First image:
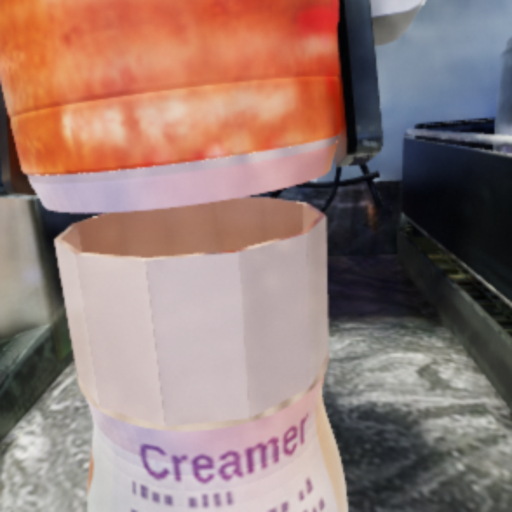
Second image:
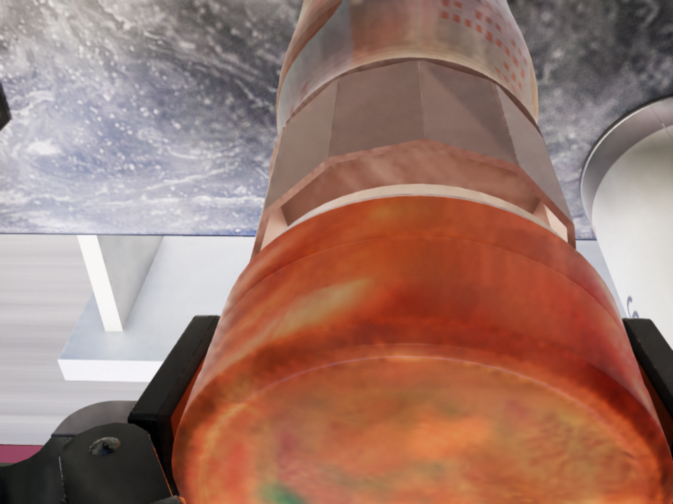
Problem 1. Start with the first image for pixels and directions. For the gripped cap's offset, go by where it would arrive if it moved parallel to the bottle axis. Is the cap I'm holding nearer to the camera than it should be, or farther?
It's nearer than it should be.

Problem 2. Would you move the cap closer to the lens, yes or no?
No

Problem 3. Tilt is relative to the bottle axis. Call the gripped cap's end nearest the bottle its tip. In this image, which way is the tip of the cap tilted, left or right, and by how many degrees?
Right, 2 degrees
